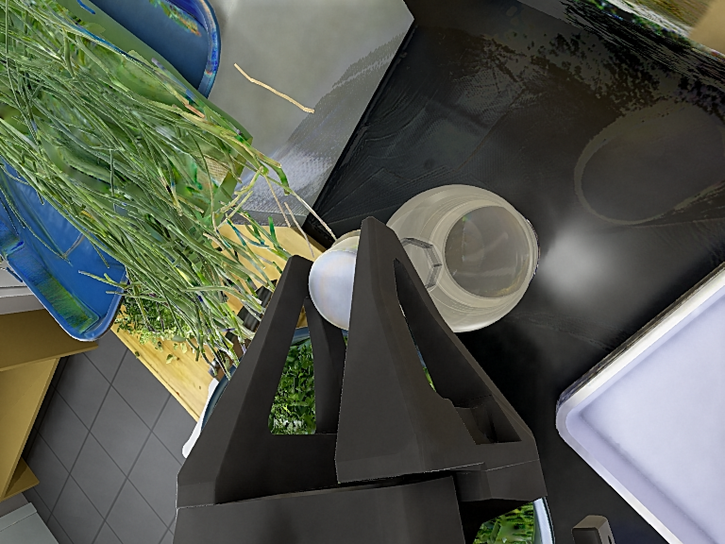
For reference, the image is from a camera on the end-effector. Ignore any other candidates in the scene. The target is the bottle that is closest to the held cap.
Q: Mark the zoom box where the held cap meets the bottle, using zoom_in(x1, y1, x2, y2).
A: zoom_in(280, 180, 470, 370)
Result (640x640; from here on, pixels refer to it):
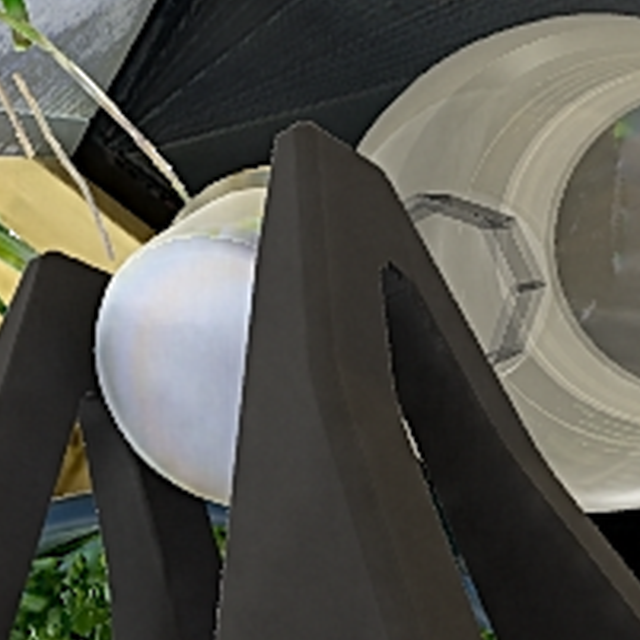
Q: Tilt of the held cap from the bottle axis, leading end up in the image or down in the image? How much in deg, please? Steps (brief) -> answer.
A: Leading end at (293, 313)
10 mm back along its center line: (255, 347)
If it were straight, that would be at (254, 320)
The difference has a component of 26.9 px down in the image
At about 9.83 px/mm, that's 26.9 / 9.83 = 2.7 mm
Its tail end leans asin(2.7 / 10) = 16° that way, so its leading end points up in the image
=> 16 deg up
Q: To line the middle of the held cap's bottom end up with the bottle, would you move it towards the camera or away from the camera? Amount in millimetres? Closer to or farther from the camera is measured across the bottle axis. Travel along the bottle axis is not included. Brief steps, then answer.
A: Leading end at (293, 313), bottle at (421, 294)
Gap along the axis ≈ 33.6 mm
Pushed straight on, it lands at (396, 295)
Its miss has a component of 25.0 px away from the camera
Scale that way ≈ 7.35 px/mm
Offset = 25.0 / 7.35 = 3.4 mm
=> 3.4 mm towards
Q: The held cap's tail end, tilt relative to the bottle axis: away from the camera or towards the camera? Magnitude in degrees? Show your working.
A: Leading end at (293, 313)
10 mm back along its center line: (255, 347)
If it were straight, that would be at (254, 320)
The difference has a component of 5.4 px away from the camera
At about 8.88 px/mm, that's 5.4 / 8.88 = 0.6 mm
Its tail end leans asin(0.6 / 10) = 3° that way, so its leading end points towards the camera
=> 3 deg away
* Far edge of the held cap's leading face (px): (166, 333)
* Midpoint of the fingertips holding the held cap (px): (199, 212)
